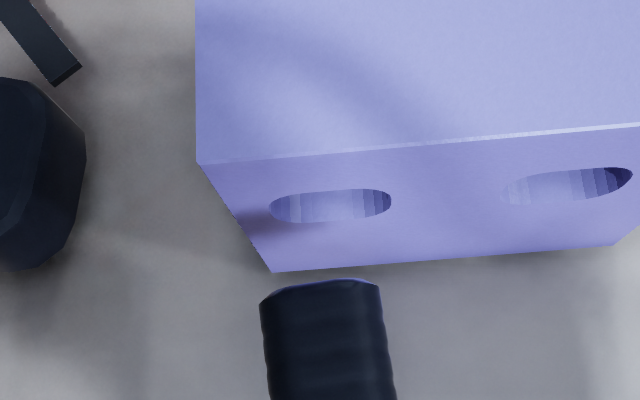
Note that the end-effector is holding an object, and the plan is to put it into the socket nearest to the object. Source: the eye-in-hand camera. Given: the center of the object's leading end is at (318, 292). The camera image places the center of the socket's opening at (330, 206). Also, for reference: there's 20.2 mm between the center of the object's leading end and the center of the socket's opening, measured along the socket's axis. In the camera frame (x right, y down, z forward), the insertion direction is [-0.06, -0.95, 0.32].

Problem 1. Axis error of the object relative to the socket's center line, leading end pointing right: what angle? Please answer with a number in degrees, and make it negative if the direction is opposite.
-5
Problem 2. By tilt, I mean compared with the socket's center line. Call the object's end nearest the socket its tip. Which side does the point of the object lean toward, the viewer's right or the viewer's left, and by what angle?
The viewer's left, 5°
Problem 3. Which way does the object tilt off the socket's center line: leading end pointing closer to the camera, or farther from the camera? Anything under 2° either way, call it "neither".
Farther
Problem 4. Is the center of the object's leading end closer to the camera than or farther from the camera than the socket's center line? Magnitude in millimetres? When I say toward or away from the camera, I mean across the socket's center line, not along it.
3 mm farther
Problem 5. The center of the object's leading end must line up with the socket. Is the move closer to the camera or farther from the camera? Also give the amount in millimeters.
3 mm closer
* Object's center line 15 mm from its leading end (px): (327, 354)
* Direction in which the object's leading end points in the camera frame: [-0.14, -0.91, 0.38]
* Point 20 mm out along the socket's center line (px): (336, 287)
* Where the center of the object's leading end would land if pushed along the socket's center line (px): (313, 212)
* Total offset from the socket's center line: 5 mm
